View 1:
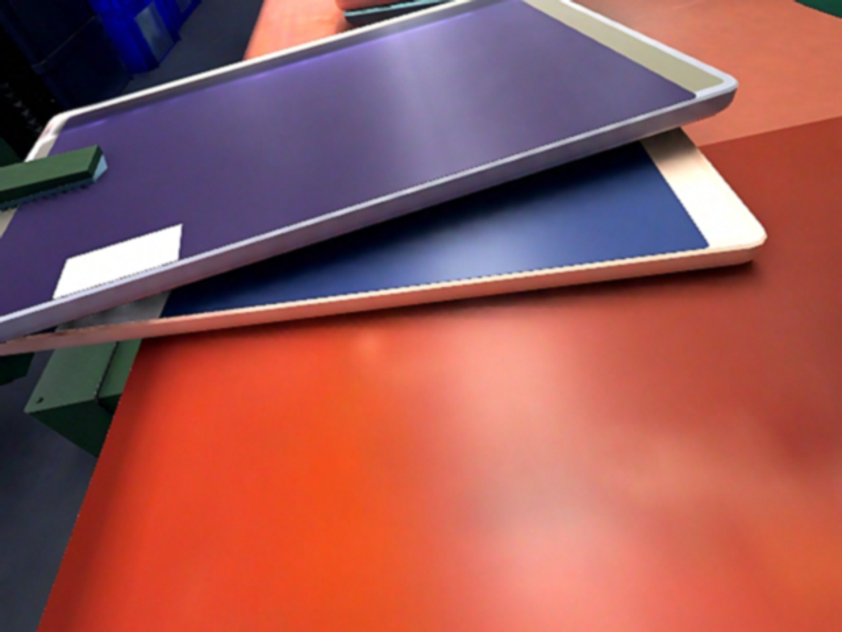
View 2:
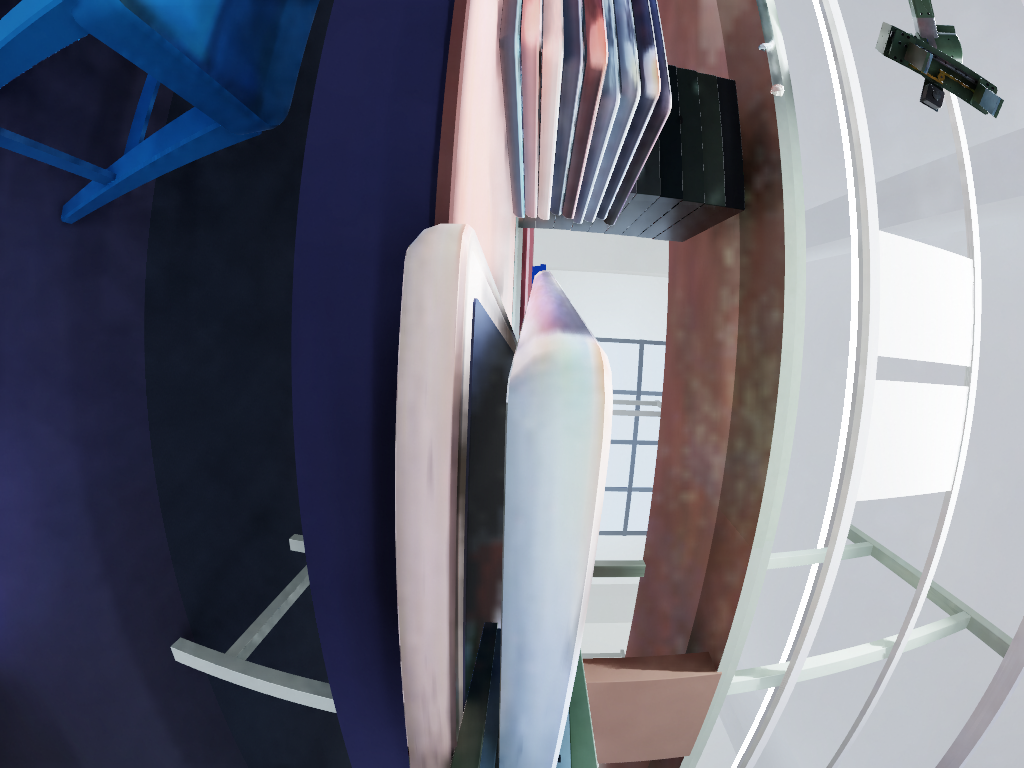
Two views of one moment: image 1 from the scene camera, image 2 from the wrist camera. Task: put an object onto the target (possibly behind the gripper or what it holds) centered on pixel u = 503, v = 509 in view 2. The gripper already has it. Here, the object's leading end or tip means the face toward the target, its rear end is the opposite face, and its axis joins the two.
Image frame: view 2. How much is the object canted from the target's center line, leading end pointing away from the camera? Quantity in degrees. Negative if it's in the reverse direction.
0

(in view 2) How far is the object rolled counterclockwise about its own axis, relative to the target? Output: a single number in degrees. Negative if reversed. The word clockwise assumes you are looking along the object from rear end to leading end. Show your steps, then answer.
Across its leading end, its midline runs from (517, 617) to (531, 286)
Matched to the target, that would run from (515, 644) to (531, 289)
So it's rolled about 15° counterclockwise
Answer: +15

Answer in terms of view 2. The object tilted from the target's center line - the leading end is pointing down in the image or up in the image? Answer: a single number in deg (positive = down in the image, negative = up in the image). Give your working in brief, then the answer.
Leading end at (523, 481)
10 mm back along its center line: (545, 482)
If it were straight, that would be at (545, 482)
The difference has a component of 0.0 px down in the image
At about 2.13 px/mm, that's 0.0 / 2.13 = 0.0 mm
Its rear end leans asin(0.0 / 10) = 0° that way
Answer: 0

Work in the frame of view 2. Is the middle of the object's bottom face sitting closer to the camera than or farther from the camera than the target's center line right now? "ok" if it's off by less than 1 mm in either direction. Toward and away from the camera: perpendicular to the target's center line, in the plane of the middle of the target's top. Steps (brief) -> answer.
View 2: leading end at (523, 481), target at (503, 509)
View 1: leading end at (326, 126), target at (345, 159)
Let g be the gap along the axis, d the offset away from view 2's camera, and s the offset downward in view 2
s ≈ -14.1 mm
In view 2 it looks 9.0 mm out along the axis: 1.0 g + 0.05 d = 9.0
In view 1 it looks -3.7 mm across the axis (right is positive): 0.88 d - 0.47 s = -3.7
Solving: g = 9.6 mm, d = -11.7 mm
Answer: closer
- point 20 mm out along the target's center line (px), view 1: (332, 118)
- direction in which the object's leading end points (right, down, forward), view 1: [0.16, 0.66, 0.74]
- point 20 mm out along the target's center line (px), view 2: (543, 511)
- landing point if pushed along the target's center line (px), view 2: (503, 480)
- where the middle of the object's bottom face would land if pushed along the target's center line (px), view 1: (332, 144)
